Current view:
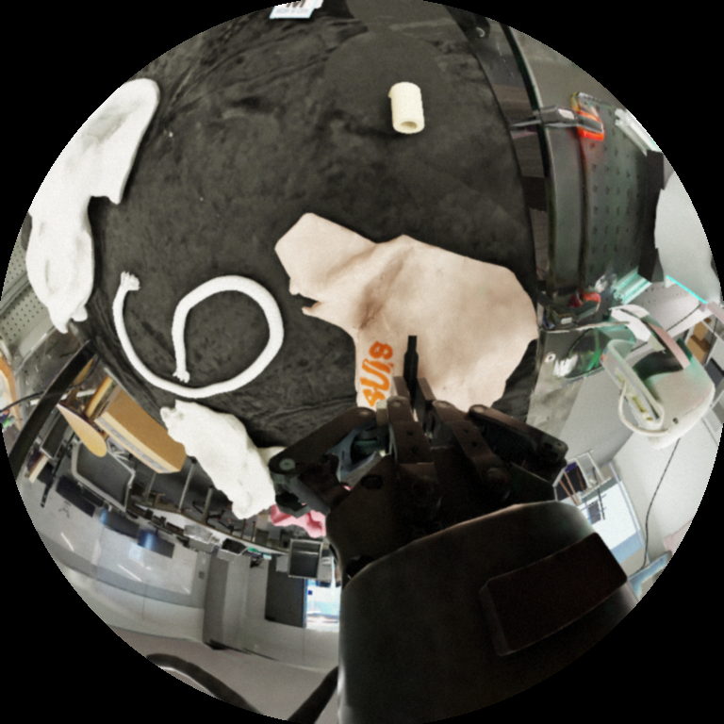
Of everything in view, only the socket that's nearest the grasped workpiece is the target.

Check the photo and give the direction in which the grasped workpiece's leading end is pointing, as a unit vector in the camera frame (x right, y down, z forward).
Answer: [0.01, -0.96, -0.27]
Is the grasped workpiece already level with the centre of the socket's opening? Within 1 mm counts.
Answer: no
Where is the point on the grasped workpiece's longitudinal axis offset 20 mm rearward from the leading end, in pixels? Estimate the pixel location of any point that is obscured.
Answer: [410, 365]
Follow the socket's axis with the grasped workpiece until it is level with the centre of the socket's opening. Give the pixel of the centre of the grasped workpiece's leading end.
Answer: [409, 130]
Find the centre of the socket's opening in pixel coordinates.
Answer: [408, 125]
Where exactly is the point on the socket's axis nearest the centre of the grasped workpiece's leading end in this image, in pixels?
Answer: [412, 337]
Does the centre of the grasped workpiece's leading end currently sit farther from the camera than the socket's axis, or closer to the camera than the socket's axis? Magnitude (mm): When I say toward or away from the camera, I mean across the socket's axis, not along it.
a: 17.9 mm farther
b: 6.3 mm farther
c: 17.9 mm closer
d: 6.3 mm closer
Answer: b
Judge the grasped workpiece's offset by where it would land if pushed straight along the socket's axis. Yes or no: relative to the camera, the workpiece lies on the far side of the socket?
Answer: Yes
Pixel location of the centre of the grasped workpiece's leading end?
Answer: [412, 335]
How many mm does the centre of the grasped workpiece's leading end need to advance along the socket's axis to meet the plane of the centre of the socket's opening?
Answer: 140.8 mm
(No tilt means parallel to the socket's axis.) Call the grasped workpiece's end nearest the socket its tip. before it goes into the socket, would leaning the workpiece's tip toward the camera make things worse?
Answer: no
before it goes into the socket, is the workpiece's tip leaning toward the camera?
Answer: no
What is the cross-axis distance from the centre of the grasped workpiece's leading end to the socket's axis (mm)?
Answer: 6.3
